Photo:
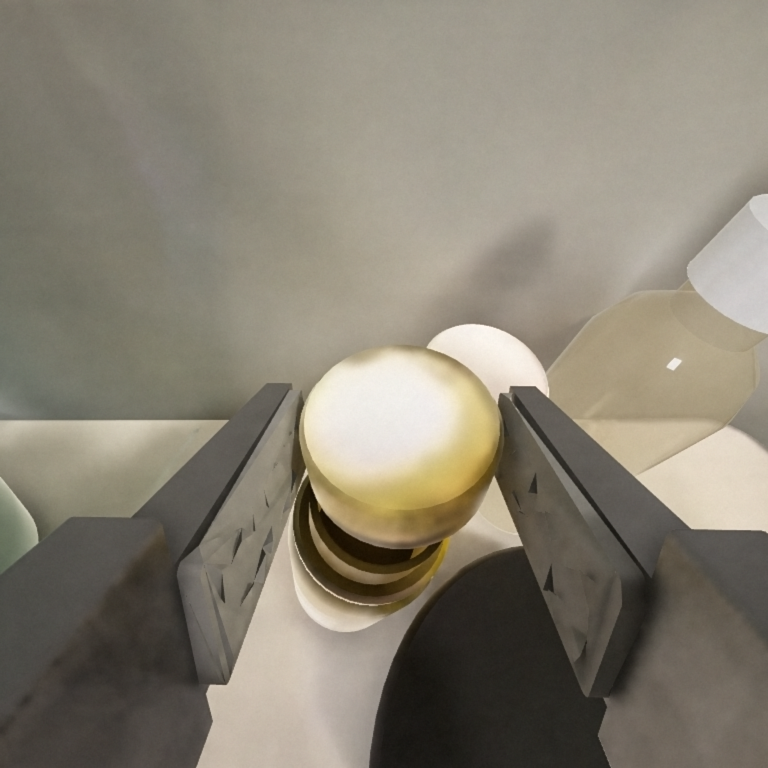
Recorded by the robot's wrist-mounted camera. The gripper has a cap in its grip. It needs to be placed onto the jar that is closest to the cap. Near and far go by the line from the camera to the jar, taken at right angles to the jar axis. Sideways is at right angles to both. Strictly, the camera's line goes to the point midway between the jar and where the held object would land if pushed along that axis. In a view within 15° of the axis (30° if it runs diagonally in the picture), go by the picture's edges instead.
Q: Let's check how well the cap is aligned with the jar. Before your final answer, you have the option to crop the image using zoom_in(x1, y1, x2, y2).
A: zoom_in(230, 300, 530, 600)
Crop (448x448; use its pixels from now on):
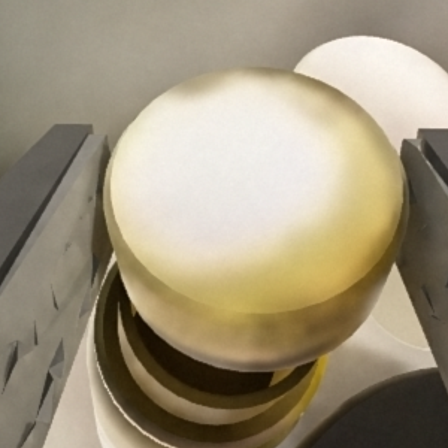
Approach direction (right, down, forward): [-0.16, 0.57, 0.81]
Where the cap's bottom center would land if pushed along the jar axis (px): [244, 255]
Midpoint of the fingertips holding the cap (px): [252, 191]
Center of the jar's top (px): [227, 292]
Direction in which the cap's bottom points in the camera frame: [0.00, 0.62, 0.79]
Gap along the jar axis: 6 mm

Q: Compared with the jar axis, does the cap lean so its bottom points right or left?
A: Right

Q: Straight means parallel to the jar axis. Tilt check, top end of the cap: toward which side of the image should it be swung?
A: Right

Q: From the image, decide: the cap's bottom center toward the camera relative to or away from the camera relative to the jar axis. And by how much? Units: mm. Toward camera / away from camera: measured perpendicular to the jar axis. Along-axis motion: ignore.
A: Away, 5 mm
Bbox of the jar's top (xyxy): [119, 198, 330, 408]
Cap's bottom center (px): [252, 237]
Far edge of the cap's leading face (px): [296, 140]
